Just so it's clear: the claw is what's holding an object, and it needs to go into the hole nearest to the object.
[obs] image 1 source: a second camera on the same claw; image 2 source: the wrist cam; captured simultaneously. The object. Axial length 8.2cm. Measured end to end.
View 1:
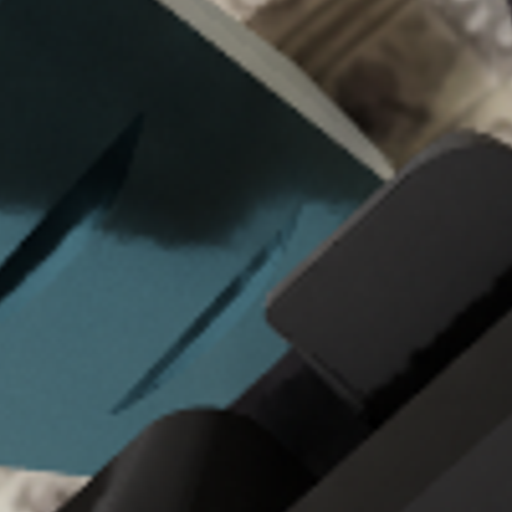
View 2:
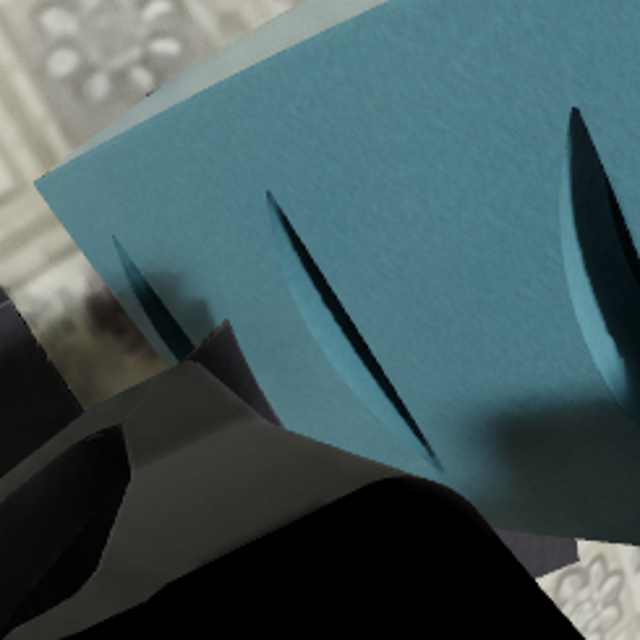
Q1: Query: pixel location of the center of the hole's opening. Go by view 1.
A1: [217, 320]
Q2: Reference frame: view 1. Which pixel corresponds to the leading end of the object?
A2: [285, 341]
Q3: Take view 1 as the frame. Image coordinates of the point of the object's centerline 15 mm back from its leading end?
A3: [336, 407]
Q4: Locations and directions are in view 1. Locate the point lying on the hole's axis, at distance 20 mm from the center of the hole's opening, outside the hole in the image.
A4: [269, 402]
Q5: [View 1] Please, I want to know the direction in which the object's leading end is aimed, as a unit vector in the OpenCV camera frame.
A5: [-0.60, -0.59, 0.55]
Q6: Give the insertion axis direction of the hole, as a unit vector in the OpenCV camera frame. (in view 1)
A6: [-0.54, -0.53, 0.65]
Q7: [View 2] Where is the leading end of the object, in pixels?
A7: [315, 456]
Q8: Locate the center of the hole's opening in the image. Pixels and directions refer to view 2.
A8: [345, 350]
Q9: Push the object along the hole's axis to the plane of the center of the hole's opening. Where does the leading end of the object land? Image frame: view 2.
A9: [364, 390]
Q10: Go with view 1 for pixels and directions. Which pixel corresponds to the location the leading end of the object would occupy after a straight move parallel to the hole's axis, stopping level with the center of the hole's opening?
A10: [250, 291]
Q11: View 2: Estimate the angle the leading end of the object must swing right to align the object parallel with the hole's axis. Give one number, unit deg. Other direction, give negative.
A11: -4
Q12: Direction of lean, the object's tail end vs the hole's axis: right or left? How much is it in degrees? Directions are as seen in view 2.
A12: 4 degrees left
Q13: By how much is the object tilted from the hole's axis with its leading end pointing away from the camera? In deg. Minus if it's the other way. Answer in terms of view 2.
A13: -6
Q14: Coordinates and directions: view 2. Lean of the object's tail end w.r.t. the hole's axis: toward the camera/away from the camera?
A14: away
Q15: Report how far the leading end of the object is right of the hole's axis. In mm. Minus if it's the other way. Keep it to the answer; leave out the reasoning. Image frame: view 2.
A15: 5.7
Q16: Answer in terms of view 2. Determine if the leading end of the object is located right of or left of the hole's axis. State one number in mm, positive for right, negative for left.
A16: 5.7
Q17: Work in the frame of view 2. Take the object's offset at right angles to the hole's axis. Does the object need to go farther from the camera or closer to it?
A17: Closer to the camera, by 5.8 mm.
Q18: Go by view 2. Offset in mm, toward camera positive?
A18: -5.8 mm
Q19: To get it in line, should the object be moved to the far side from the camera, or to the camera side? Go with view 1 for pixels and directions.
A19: To the far side from the camera, 1.4 mm.
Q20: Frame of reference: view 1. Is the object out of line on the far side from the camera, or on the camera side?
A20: On the camera side, 1.4 mm.
